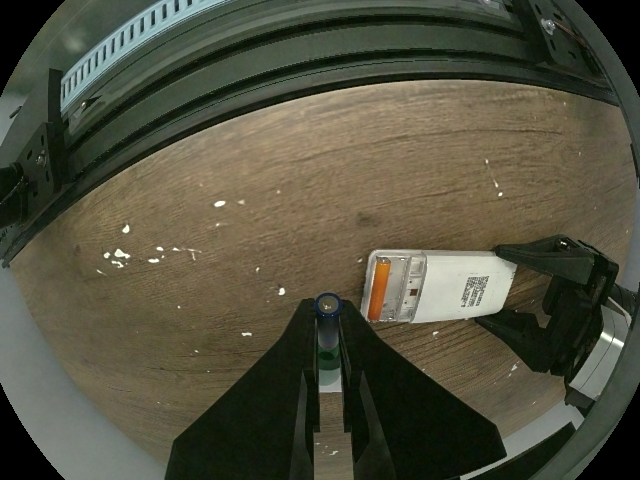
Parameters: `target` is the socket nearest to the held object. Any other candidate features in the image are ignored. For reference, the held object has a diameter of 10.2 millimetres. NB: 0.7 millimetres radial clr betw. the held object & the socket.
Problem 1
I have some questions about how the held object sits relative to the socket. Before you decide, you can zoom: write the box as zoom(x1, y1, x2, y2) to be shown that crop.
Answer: zoom(290, 280, 390, 380)
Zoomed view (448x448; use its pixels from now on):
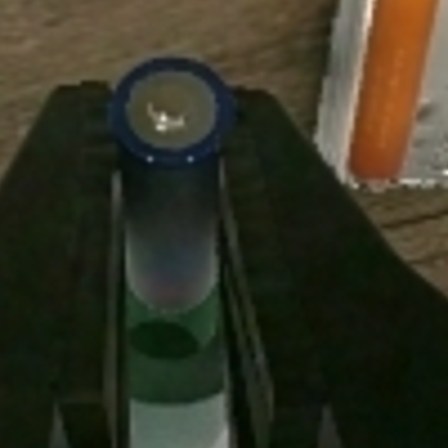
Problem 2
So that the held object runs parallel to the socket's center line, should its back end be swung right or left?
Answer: right
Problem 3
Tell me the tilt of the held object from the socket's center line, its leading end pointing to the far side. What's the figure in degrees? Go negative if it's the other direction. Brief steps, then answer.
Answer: If it were straight, the held object would be seen about 24° from end-on
It's seen about 18° from end-on
Its back end leans 24 - 18 = 6° to the near side, so its leading end points to the far side
Answer: 6
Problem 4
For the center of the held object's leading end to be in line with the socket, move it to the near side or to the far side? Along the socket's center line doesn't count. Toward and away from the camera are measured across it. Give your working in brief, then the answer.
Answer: Leading end at [172, 272], socket at [167, 315]
Gap along the axis ≈ 5.4 mm
Pushed straight in, it lands at [169, 290]
Its miss has a component of 25.1 px to the far side
Scale that way ≈ 7.59 px/mm
Offset = 25.1 / 7.59 = 3.3 mm
Answer: near side
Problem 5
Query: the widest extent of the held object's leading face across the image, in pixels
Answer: 89 px
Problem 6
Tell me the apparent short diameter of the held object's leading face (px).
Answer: 82 px
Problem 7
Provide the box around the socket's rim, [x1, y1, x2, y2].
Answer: [118, 271, 216, 360]
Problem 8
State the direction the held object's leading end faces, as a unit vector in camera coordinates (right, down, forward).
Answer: [0.03, 0.67, 0.75]
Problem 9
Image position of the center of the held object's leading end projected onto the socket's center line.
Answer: [171, 299]
